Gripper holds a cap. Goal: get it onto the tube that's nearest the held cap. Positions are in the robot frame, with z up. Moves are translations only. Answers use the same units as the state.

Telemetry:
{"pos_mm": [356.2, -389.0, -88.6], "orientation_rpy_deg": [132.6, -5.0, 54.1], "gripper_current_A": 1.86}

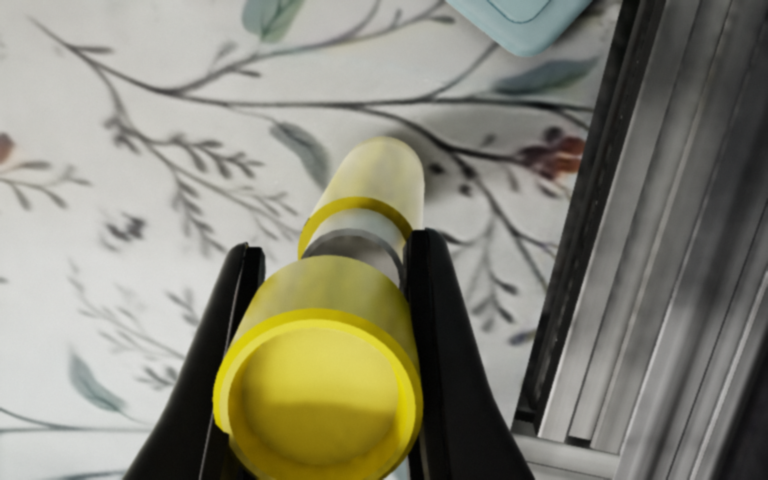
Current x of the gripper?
356.2 mm
